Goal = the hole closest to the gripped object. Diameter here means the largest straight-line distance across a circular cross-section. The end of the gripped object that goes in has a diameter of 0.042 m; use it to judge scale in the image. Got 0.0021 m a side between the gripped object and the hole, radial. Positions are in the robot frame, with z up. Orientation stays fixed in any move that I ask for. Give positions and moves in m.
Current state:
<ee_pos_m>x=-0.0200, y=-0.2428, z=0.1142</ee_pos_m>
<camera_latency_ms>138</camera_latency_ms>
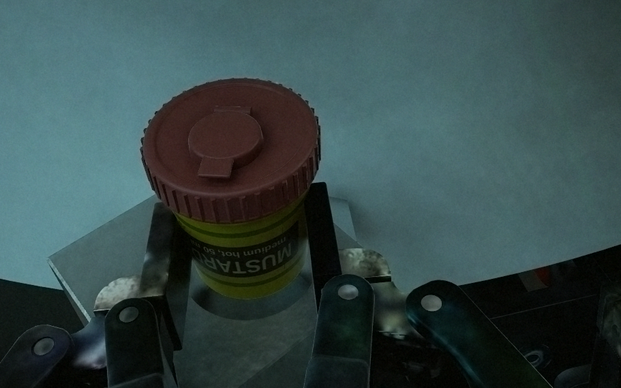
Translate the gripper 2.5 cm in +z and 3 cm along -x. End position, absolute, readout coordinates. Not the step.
x=-0.0500, y=-0.2428, z=0.1392
